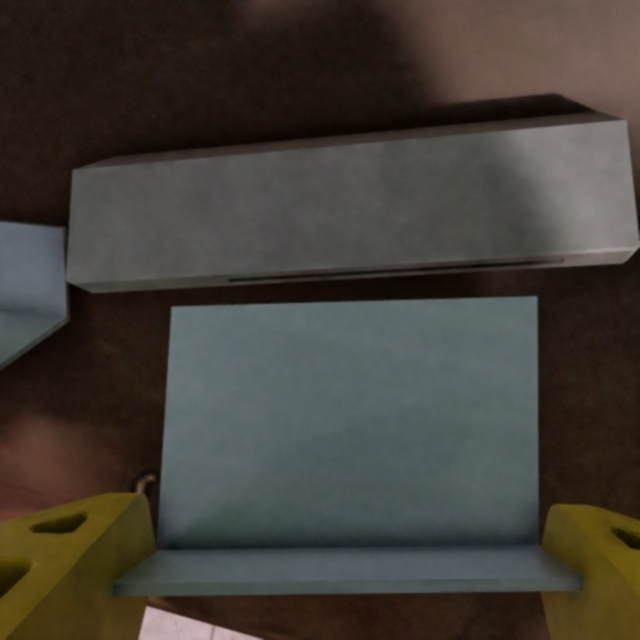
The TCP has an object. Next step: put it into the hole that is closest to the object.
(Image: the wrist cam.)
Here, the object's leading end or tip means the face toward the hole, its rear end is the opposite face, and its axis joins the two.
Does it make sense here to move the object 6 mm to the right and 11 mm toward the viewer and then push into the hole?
No. That move goes the wrong way. Tilt the object's rear end 4° toward the viewer, pivoting on its leading end. Turn it 8° anticlockwise, as seen from its rear end. Move the object 6 mm to the right and 11 mm away from the viewer. Then push it straight in.
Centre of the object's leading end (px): x=352, y=302
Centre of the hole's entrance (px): x=388, y=271
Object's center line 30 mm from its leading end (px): x=358, y=502
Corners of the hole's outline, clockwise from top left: x=224, y=278, x=564, y=259, x=562, y=263, x=228, y=282
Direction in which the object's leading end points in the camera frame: [-0.02, -0.99, 0.13]
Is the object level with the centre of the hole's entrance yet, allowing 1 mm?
No
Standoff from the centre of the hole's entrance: 8 mm
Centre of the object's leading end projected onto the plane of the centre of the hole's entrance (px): x=351, y=254
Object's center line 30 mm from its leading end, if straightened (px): x=356, y=504
